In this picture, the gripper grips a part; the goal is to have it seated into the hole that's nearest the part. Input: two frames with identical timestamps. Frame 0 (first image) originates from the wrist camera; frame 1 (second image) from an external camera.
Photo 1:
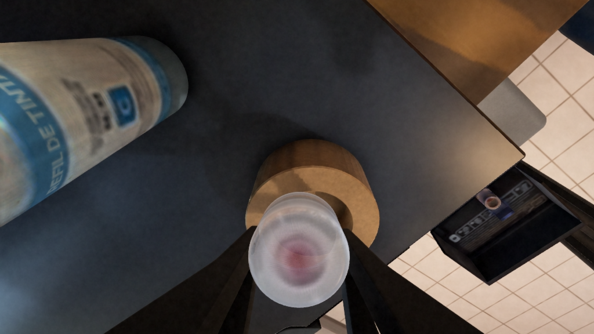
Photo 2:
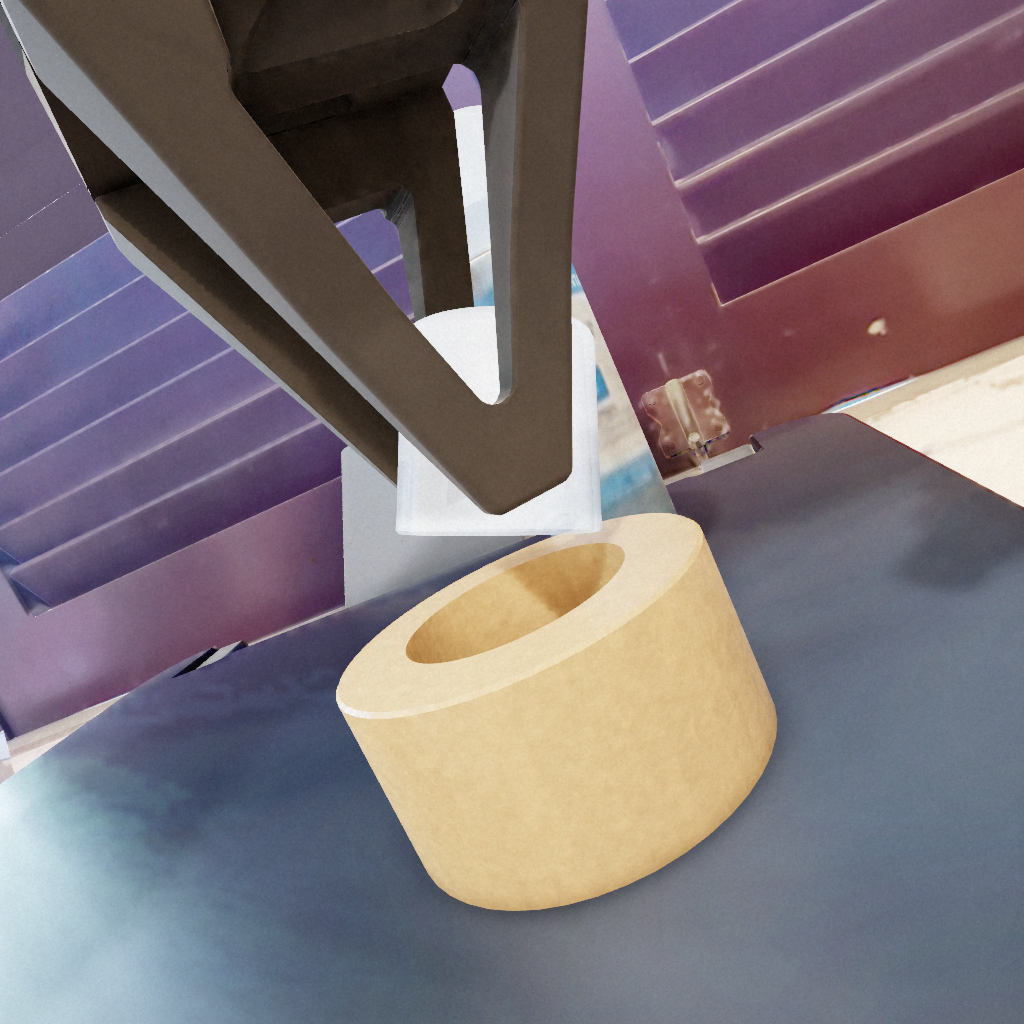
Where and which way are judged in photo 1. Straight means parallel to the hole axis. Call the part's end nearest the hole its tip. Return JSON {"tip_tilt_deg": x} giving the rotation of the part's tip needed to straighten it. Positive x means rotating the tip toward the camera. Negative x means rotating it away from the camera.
{"tip_tilt_deg": 26}
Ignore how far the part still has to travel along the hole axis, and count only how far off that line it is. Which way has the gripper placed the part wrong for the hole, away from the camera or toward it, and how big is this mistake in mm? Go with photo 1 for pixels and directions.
Toward the camera, 4.7 mm.
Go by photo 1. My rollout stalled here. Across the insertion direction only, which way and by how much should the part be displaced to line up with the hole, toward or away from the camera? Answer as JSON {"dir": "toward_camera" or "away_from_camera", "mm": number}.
{"dir": "away_from_camera", "mm": 4.7}
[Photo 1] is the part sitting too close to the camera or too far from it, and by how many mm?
too close to the camera, 4.7 mm
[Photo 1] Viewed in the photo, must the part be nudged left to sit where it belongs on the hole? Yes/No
No
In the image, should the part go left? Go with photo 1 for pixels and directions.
No
